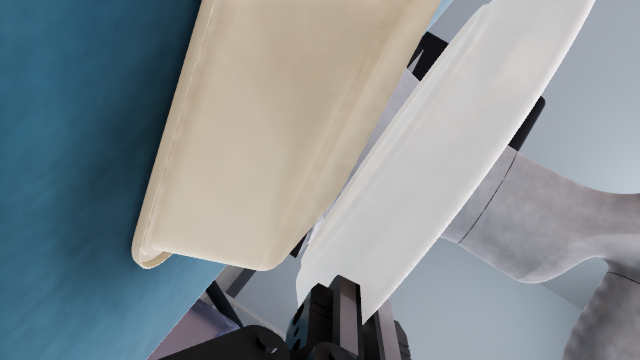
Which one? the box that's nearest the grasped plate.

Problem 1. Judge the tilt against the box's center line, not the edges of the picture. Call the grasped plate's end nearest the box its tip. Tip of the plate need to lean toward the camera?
No
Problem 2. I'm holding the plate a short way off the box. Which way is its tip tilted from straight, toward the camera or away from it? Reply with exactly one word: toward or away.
toward
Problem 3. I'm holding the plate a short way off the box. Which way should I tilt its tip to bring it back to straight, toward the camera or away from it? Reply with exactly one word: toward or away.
away
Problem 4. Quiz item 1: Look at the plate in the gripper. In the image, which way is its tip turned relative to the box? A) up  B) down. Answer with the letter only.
A
